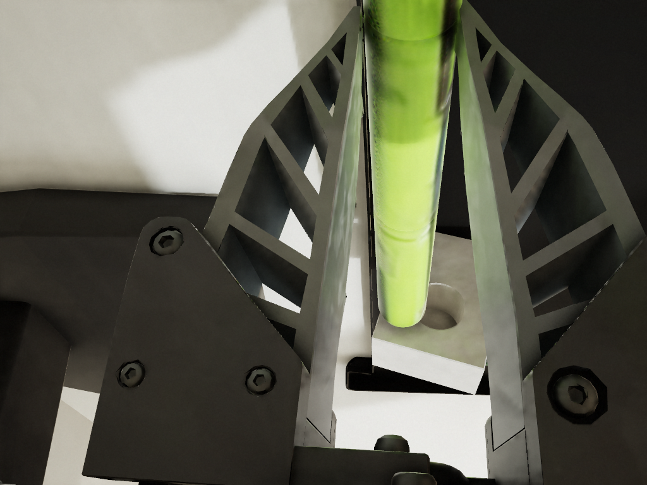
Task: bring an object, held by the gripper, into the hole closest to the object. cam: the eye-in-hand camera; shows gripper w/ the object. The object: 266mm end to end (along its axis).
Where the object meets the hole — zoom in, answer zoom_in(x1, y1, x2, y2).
zoom_in(280, 170, 490, 380)
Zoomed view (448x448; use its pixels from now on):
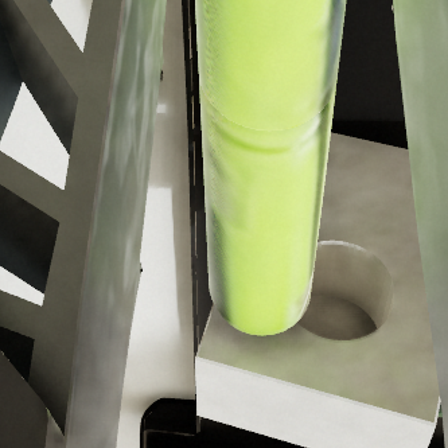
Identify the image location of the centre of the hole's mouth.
(336, 289)
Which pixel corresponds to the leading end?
(260, 292)
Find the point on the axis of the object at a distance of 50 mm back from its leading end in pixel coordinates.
(266, 153)
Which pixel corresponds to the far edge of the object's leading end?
(266, 249)
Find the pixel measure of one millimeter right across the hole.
5.3
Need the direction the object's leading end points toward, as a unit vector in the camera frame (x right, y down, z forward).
[0.10, 0.53, 0.84]
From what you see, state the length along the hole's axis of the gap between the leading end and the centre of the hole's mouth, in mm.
3.2 mm
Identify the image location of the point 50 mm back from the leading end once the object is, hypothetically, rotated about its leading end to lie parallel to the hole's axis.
(270, 139)
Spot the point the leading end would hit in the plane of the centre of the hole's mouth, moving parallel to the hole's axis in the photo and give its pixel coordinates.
(260, 300)
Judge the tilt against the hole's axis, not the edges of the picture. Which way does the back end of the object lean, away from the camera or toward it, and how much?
Toward the camera, 3 degrees.
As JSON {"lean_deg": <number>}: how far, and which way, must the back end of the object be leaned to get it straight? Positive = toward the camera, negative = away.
{"lean_deg": -3}
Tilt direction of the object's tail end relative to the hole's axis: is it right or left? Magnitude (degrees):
0°
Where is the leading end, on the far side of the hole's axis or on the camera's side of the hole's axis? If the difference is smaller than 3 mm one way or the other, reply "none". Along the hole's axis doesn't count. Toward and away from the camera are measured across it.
camera's side
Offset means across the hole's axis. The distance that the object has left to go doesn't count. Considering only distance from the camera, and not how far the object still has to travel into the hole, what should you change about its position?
Move it farther from the camera
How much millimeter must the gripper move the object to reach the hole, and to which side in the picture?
14.0 mm to the right
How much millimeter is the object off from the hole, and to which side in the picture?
14.0 mm to the left
